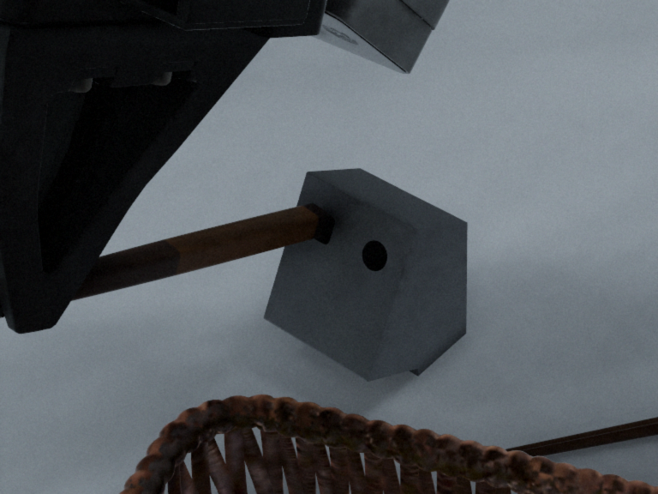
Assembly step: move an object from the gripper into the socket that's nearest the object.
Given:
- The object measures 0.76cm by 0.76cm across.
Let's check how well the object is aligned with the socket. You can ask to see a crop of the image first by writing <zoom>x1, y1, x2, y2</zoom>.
<zoom>240, 160, 350, 270</zoom>
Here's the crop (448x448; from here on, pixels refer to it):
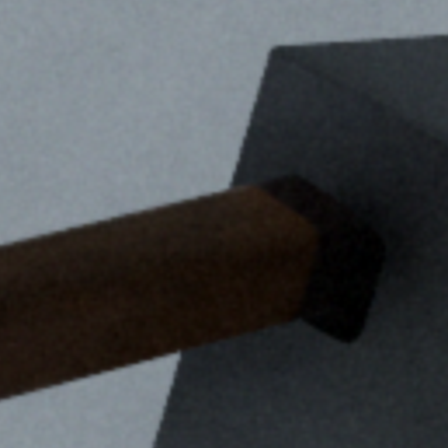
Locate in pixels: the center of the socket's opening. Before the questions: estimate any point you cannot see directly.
x=328, y=270
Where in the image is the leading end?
x=320, y=239
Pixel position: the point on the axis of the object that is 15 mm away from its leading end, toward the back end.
x=170, y=278
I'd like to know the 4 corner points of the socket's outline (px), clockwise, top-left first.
x=300, y=189, x=391, y=238, x=356, y=351, x=267, y=301
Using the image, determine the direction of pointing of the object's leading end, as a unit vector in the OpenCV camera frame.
[0.64, -0.18, 0.74]
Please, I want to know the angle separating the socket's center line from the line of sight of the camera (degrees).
38
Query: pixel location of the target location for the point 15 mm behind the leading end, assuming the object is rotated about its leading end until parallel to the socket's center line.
x=177, y=255
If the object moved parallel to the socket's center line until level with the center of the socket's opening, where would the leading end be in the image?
x=337, y=238
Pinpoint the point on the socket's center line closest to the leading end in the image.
x=311, y=272
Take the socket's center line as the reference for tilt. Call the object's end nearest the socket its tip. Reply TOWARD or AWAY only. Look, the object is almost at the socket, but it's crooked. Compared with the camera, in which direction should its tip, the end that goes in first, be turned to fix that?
AWAY
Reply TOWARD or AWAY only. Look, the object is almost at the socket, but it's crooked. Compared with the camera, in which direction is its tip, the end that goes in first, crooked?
TOWARD
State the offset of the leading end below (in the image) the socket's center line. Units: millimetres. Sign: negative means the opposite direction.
-2.1
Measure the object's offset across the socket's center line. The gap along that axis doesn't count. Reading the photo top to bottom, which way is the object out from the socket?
Toward the top
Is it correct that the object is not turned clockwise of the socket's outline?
No
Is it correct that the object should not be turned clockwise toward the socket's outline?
Yes
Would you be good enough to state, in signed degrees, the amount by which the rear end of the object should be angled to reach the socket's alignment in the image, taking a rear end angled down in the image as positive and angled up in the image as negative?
-5°
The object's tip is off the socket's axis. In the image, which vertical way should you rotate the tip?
Down
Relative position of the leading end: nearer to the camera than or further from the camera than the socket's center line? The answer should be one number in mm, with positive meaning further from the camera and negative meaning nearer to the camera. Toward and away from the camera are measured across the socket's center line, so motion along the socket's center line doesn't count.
-1.0
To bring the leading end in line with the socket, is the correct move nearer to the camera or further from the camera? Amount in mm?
1.0 mm further
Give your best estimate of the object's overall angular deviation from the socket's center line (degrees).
7
